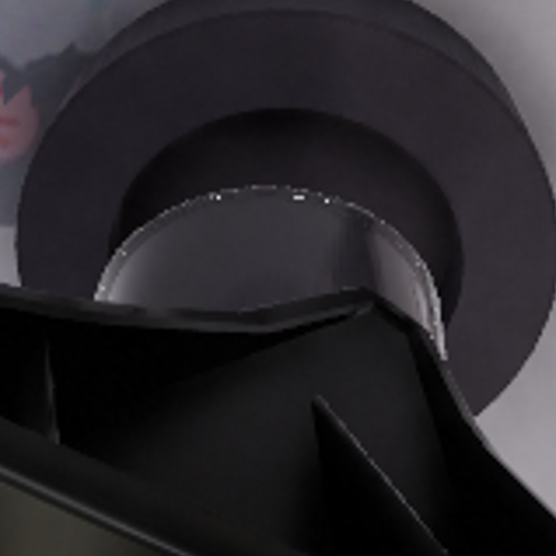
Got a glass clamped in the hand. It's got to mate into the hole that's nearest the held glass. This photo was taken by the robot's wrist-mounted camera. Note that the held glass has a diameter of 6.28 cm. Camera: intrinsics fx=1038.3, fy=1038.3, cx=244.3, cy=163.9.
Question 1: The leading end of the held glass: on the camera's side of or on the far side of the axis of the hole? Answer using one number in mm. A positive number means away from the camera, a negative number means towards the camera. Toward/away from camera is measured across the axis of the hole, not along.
7.5

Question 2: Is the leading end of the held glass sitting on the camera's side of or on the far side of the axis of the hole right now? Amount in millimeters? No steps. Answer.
far side, 7.5 mm

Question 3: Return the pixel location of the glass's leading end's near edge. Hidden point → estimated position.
(273,184)

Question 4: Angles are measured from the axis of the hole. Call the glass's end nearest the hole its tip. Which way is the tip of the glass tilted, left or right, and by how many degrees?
Left, 2 degrees

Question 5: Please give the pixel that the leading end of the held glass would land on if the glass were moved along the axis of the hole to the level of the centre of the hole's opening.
(267,305)

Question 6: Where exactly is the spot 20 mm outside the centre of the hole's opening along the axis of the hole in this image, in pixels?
(281,334)

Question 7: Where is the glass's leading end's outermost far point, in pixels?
(259,446)

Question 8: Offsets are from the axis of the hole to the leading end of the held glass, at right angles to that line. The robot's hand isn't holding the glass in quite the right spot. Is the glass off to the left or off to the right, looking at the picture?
It's off to the left.

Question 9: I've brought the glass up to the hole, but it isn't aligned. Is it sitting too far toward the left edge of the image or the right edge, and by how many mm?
The left edge, 2.8 mm

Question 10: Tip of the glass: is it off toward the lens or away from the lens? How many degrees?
Toward the lens, 7°

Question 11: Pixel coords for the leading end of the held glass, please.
(266,326)

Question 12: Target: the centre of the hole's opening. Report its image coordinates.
(284,272)

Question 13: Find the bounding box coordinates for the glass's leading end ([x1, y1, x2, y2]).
[94, 184, 439, 446]

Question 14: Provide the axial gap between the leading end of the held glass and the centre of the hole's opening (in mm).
7.1 mm
